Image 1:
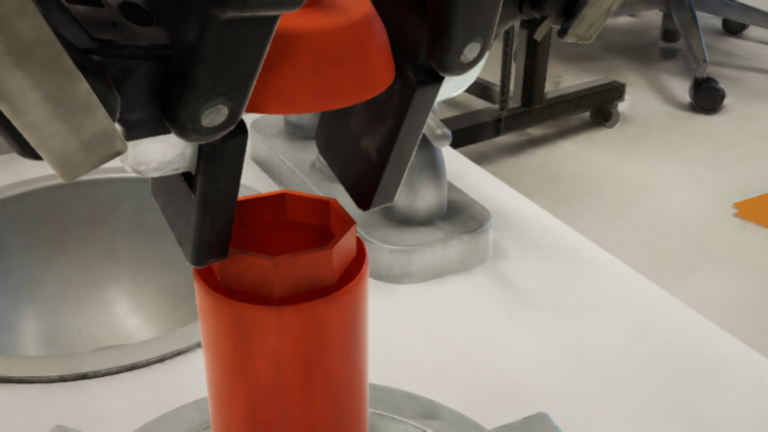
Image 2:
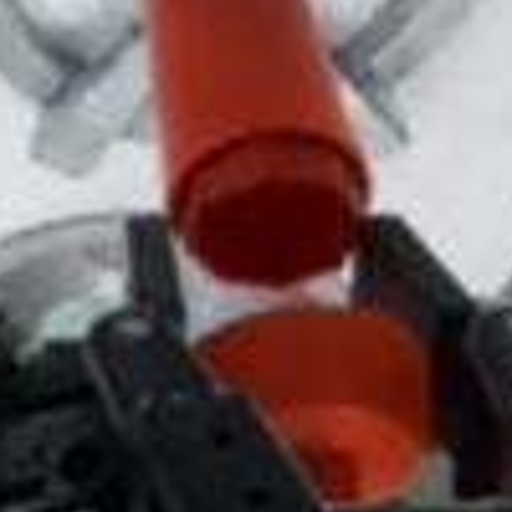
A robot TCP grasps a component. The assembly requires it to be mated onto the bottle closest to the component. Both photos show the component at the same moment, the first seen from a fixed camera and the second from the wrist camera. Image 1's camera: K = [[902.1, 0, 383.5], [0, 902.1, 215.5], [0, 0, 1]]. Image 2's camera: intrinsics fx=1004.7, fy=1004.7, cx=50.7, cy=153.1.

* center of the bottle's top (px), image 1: (279, 222)
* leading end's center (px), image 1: (294, 77)
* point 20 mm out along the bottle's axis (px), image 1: (274, 125)
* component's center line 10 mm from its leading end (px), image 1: (290, 20)
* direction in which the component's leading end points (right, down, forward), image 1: [0.01, 0.88, 0.48]
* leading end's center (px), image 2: (294, 380)
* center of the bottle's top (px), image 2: (274, 238)
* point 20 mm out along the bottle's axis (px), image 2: (290, 339)
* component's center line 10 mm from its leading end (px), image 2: (306, 446)
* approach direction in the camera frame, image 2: [0.04, -0.70, 0.71]
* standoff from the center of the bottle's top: 30.5 mm
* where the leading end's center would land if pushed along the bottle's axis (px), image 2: (269, 216)
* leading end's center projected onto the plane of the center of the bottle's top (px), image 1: (299, 231)

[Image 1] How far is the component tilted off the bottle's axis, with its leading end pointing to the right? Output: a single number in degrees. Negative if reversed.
1

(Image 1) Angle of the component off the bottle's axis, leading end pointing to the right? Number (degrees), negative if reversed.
1

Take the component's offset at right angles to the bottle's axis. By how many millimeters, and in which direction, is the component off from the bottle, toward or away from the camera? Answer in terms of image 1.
3.9 mm toward the camera

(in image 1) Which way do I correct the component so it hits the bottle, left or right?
left

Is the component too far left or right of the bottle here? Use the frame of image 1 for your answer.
right
